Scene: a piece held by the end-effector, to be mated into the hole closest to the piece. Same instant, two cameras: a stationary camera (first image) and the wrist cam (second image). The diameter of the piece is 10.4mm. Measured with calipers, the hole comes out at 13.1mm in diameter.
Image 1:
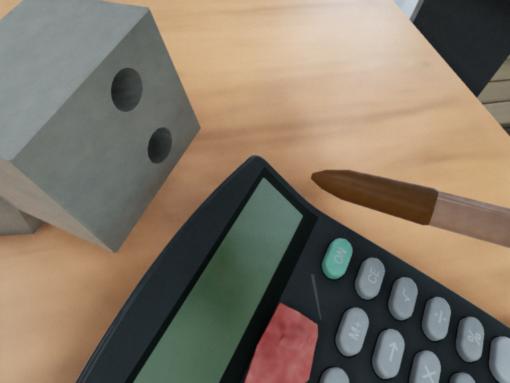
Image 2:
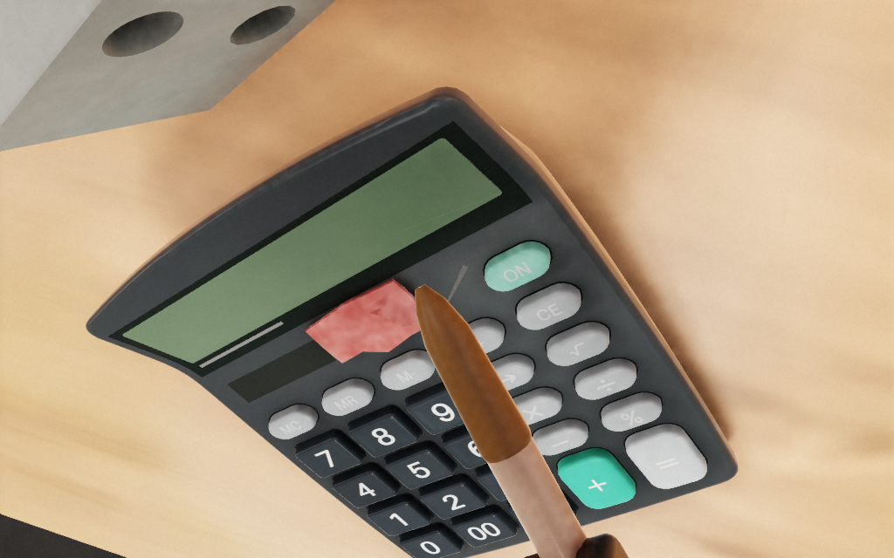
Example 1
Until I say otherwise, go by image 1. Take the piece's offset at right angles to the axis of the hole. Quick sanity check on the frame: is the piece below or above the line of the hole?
Above

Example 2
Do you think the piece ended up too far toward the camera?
No

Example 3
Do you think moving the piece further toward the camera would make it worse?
No

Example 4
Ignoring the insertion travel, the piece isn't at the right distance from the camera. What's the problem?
It's too far from the camera.
